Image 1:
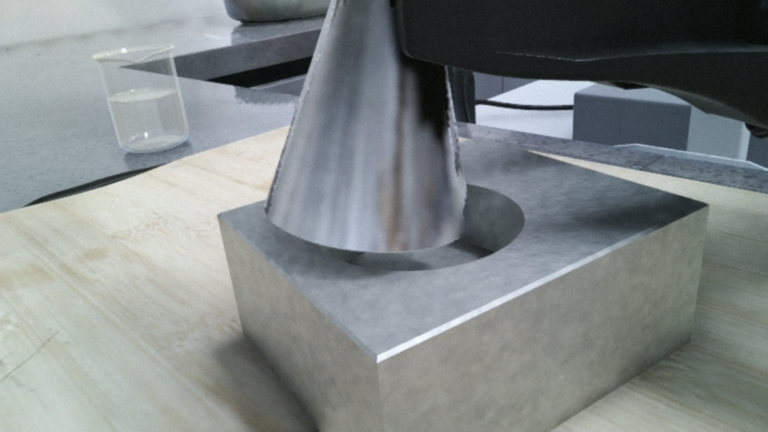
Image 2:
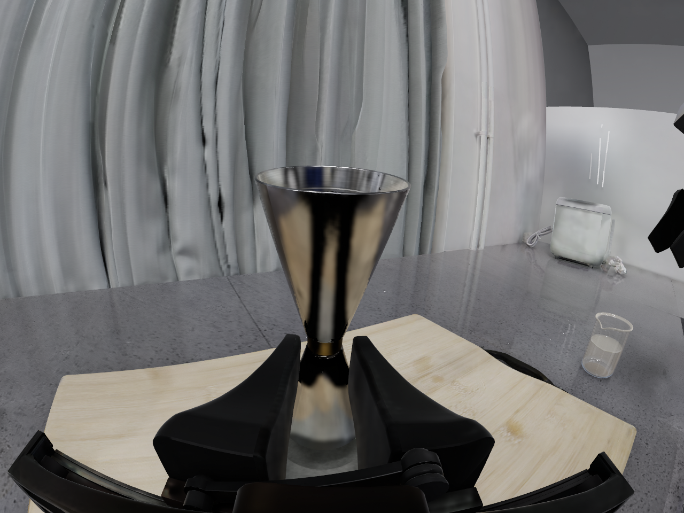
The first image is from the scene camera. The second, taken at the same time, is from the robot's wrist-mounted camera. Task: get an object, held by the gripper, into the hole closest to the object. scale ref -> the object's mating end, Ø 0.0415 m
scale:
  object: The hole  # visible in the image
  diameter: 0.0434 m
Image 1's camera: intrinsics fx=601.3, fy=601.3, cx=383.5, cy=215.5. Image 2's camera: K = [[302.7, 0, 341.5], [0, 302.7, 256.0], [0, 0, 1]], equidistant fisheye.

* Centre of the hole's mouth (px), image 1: [417, 219]
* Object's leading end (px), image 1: [368, 210]
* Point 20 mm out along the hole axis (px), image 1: [410, 125]
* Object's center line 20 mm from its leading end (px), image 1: [376, 111]
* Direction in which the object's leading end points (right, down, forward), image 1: [-0.08, 0.93, 0.35]
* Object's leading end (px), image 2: [322, 415]
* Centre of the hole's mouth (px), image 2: [320, 434]
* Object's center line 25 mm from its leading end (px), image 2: [323, 383]
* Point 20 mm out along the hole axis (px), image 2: [321, 405]
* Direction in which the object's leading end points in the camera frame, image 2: [-0.06, 0.91, 0.41]
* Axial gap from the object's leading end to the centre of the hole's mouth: 3.9 mm
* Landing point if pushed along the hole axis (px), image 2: [322, 420]
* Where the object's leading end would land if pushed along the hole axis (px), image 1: [370, 227]
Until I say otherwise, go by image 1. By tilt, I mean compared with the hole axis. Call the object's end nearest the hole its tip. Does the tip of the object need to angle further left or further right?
Further right
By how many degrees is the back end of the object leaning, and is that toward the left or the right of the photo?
10°, toward the right.
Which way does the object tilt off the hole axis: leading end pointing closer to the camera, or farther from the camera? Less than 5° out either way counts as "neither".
neither
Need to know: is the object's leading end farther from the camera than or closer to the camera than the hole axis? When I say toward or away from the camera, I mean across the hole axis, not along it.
Closer
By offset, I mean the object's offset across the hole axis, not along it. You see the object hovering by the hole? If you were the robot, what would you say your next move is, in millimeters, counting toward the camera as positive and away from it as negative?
-2.0 mm
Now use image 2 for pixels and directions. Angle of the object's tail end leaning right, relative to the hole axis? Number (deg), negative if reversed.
0
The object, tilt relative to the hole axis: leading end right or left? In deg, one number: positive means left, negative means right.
0
